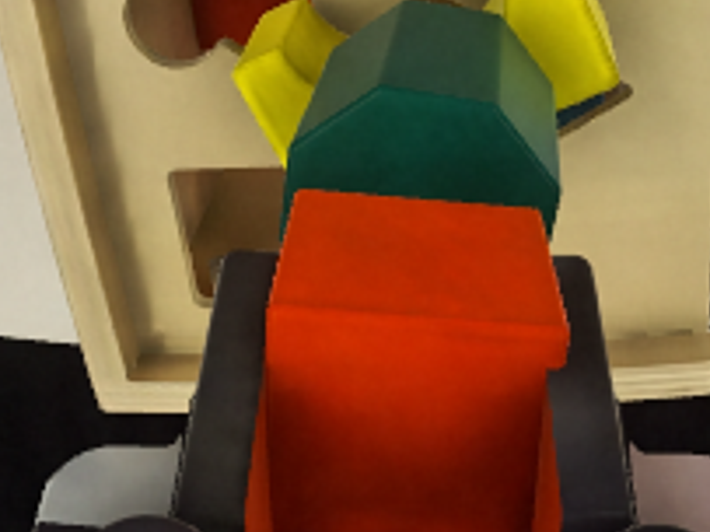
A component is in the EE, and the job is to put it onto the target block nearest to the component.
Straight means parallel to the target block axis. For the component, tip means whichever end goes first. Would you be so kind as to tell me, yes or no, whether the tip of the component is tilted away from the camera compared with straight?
Yes
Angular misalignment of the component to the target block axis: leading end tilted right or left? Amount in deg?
left, 3 degrees
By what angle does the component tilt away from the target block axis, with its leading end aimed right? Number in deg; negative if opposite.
-3
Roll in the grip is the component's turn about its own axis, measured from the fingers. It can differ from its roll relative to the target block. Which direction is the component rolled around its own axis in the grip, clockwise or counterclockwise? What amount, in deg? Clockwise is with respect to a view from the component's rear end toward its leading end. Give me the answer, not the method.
clockwise, 4 degrees
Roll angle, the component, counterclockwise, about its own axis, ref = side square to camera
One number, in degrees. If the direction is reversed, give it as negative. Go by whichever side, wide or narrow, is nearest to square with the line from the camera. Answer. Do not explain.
-4
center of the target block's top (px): [416, 221]
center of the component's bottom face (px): [407, 309]
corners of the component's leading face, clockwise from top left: [295, 185], [542, 205], [510, 419], [284, 402]
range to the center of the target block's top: 15.9 cm
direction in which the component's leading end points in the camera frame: [0.01, -0.27, 0.96]
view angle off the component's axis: 29 degrees
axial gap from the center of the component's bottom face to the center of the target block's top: 22.7 mm
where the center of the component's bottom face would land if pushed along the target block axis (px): [420, 214]
